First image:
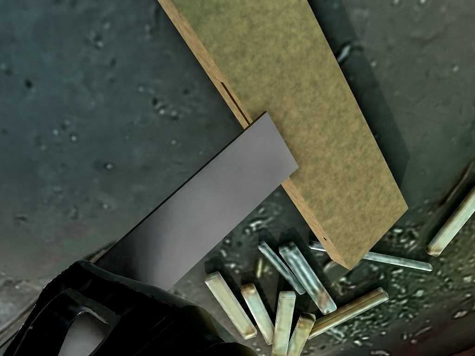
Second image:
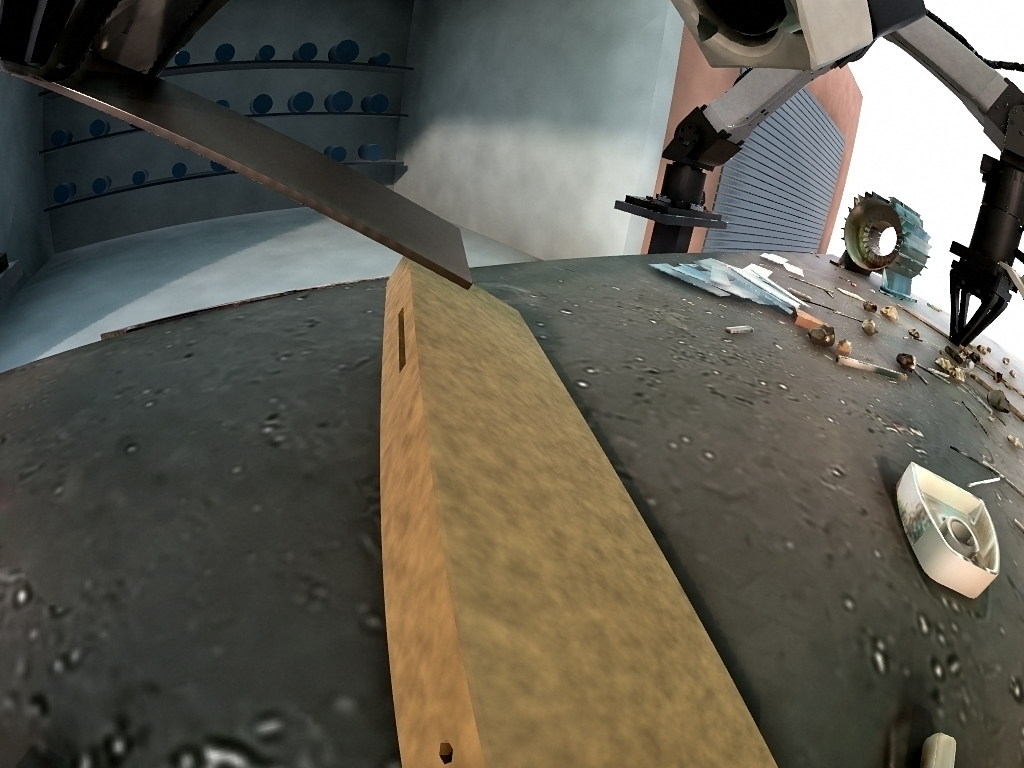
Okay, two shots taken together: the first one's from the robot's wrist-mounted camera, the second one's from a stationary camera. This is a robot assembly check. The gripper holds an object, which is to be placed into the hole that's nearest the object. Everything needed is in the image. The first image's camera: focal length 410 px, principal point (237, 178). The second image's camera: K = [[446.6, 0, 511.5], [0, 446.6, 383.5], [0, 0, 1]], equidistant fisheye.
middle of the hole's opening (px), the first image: (240, 111)
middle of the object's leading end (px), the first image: (282, 140)
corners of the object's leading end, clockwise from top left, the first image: (264, 110), (267, 111), (299, 167), (296, 165)
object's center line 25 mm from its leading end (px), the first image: (222, 195)
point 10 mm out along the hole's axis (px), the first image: (219, 130)
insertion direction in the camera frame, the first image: [0.72, -0.66, 0.21]
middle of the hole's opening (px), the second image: (401, 335)
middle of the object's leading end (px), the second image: (463, 255)
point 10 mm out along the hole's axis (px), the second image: (352, 310)
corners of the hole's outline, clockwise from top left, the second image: (403, 306), (405, 363), (399, 373), (398, 314)
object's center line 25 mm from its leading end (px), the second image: (315, 175)
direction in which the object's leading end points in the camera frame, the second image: [0.79, 0.38, 0.48]
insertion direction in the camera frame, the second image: [0.78, 0.40, 0.48]
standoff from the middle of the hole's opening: 0.8 mm
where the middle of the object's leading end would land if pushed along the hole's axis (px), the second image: (468, 257)
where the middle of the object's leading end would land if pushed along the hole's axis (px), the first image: (284, 138)

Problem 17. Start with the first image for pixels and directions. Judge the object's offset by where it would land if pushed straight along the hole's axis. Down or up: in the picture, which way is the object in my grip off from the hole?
down

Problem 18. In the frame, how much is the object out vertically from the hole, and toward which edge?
15.7 mm, toward the bottom edge

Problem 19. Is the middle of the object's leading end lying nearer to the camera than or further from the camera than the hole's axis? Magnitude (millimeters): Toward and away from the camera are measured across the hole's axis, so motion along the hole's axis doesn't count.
nearer, 14.2 mm

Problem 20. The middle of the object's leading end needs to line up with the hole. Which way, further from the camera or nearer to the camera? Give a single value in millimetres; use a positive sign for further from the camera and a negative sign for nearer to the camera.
+14.2

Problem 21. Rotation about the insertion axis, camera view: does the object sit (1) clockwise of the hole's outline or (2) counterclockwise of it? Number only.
1

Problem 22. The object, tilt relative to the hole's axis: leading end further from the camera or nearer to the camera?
nearer

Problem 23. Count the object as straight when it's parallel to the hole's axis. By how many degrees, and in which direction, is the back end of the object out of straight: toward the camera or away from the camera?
2°, away from the camera

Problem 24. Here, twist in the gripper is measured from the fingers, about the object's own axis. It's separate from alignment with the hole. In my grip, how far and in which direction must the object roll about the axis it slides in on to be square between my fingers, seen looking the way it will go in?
5° counterclockwise

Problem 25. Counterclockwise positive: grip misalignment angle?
-5°

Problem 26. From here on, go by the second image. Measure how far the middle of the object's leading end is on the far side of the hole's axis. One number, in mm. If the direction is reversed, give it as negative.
-13.4
